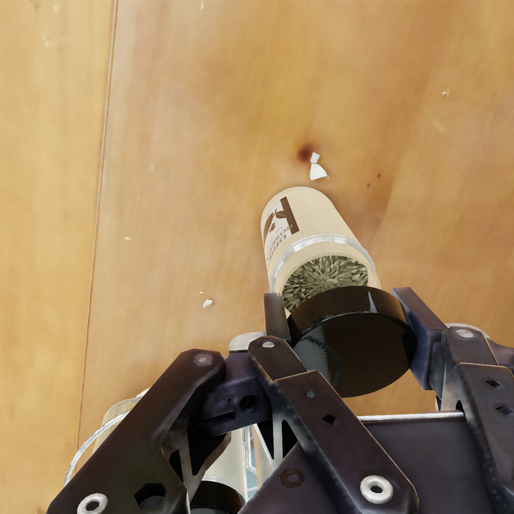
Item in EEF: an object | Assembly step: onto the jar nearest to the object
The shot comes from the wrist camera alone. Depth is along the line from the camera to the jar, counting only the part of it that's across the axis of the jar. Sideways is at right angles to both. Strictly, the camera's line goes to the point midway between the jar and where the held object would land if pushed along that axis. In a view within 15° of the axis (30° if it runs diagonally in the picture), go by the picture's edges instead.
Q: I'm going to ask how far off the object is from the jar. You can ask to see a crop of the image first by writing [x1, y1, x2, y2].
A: [230, 220, 460, 450]
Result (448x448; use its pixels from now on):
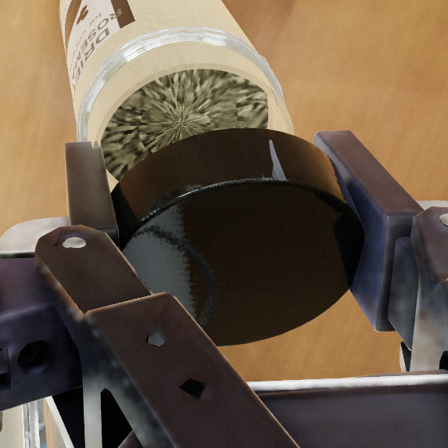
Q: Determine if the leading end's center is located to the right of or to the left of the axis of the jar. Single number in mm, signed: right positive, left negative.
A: +0.6
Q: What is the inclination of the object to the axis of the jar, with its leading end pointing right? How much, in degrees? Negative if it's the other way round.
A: +5
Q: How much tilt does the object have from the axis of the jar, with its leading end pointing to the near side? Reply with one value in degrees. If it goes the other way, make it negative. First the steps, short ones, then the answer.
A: Leading end at (221, 217)
10 mm back along its center line: (234, 261)
If it were straight, that would be at (235, 250)
The difference has a component of 11.0 px to the far side
At about 4.69 px/mm, that's 11.0 / 4.69 = 2.3 mm
Its tail end leans asin(2.3 / 10) = 13° that way, so its leading end points to the near side
Answer: +13
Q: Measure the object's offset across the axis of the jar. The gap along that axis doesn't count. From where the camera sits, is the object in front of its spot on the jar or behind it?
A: behind
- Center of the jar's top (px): (193, 156)
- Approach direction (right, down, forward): [-0.05, -0.40, 0.91]
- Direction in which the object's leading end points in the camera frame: [-0.06, -0.62, 0.79]
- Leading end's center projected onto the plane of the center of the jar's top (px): (208, 184)
